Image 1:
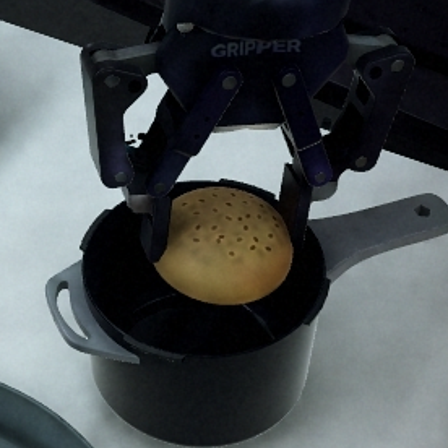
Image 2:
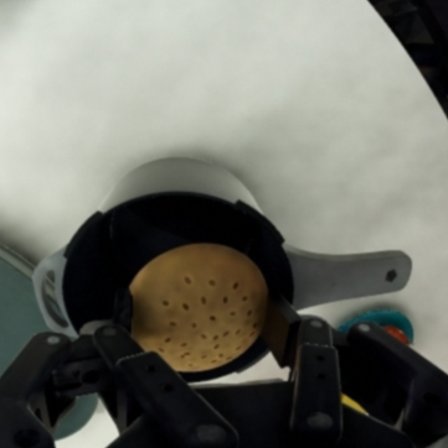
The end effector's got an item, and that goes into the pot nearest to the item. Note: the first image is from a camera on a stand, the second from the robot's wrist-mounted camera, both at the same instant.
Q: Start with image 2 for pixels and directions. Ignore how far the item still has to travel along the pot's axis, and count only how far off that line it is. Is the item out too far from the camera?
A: No
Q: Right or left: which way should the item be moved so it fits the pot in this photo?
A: left
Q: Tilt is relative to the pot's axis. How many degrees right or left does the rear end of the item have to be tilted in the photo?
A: 6° left.
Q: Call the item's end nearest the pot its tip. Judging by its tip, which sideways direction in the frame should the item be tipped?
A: Right
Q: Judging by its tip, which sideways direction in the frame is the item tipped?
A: Left
